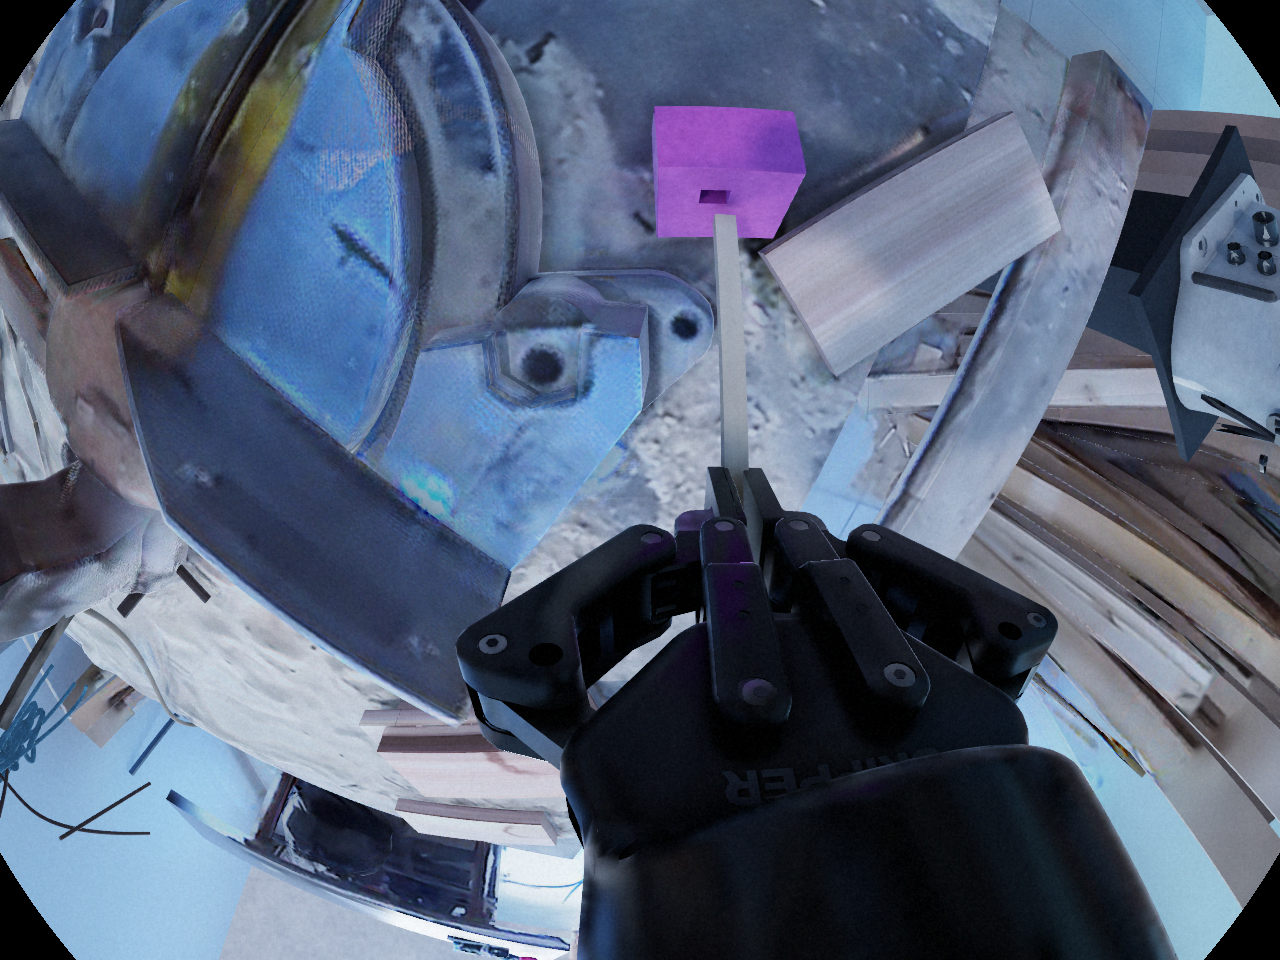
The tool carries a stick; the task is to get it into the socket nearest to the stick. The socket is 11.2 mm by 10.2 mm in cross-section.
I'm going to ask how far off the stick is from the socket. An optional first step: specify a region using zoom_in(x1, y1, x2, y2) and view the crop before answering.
zoom_in(650, 140, 790, 280)
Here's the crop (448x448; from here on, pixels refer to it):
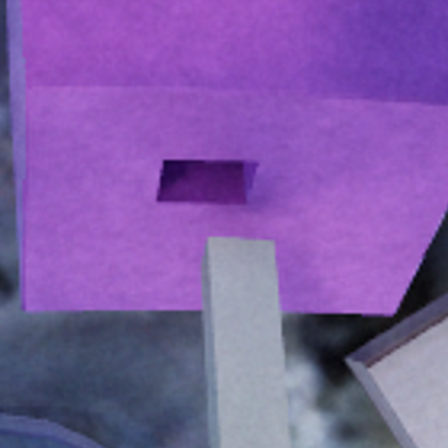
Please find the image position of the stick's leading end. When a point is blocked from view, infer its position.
(236, 254)
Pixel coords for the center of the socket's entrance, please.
(206, 182)
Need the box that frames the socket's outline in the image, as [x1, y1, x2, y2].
[155, 159, 258, 204]
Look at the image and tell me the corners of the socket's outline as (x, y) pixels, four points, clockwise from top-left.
(163, 159), (258, 161), (247, 204), (155, 202)
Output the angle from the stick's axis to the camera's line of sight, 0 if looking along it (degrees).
55
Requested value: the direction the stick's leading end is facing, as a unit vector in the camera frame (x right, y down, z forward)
[0.01, -0.99, 0.11]
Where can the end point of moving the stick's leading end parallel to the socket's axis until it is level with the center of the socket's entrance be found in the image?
(231, 206)
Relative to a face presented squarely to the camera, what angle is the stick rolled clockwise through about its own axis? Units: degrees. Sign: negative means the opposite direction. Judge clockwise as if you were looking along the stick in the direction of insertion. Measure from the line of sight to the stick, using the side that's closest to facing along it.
11
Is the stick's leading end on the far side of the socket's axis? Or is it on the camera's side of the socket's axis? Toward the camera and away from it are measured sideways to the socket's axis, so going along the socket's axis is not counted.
far side
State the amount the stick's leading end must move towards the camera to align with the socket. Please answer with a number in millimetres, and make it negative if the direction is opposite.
6.4
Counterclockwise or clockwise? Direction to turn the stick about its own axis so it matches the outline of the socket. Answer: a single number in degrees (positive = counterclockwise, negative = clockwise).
1
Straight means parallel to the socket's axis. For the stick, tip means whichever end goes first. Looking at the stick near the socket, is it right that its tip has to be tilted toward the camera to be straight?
Yes
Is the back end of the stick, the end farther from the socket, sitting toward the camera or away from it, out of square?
Toward the camera
